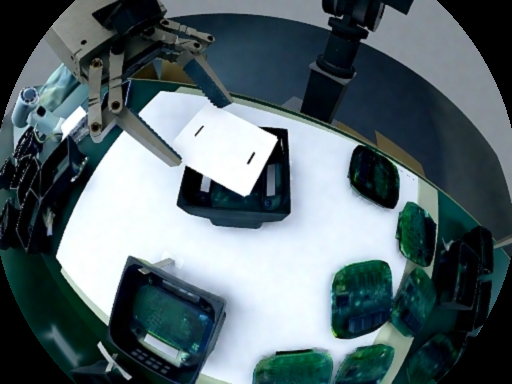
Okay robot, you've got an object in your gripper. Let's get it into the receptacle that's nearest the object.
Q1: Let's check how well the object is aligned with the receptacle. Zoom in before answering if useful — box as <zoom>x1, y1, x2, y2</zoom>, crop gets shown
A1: <zoom>110, 70, 310, 270</zoom>
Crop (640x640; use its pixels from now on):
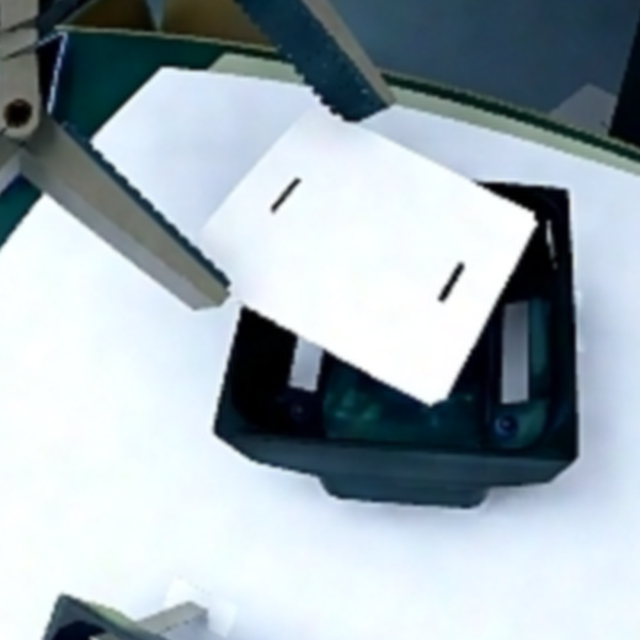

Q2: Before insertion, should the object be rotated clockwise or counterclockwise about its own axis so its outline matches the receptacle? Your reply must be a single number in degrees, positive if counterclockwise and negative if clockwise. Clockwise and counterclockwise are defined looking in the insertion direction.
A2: 22

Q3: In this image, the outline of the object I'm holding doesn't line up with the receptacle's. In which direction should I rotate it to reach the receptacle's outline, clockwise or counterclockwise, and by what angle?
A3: Counterclockwise, 22°.

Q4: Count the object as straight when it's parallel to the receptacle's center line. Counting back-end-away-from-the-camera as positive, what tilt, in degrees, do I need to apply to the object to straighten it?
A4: 8 degrees

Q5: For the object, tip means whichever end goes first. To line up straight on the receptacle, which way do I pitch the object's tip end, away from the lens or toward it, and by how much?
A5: Toward the lens, 8°

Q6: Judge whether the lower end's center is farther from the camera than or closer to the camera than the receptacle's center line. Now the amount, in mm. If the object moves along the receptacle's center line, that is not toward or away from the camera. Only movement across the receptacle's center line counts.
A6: 13.5 mm farther

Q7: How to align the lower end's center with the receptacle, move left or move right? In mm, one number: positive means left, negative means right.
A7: -8.3

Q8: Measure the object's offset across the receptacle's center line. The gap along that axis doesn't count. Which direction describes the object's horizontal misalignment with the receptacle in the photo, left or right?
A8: Left

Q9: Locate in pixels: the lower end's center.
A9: (365, 237)

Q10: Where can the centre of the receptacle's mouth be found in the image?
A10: (406, 293)

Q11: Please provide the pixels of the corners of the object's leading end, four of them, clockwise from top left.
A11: (330, 115), (519, 210), (415, 399), (194, 277)

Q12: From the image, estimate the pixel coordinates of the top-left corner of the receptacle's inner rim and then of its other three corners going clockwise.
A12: (285, 180), (562, 192), (570, 452), (219, 428)

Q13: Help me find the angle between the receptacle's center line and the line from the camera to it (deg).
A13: 33

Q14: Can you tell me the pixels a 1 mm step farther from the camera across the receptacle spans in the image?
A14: 3.1

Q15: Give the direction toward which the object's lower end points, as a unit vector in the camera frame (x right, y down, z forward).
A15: [-0.23, 0.30, 0.93]

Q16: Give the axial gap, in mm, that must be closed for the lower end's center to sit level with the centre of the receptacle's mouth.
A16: 9.7 mm

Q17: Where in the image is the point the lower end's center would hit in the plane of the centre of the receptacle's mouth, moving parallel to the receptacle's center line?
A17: (369, 259)
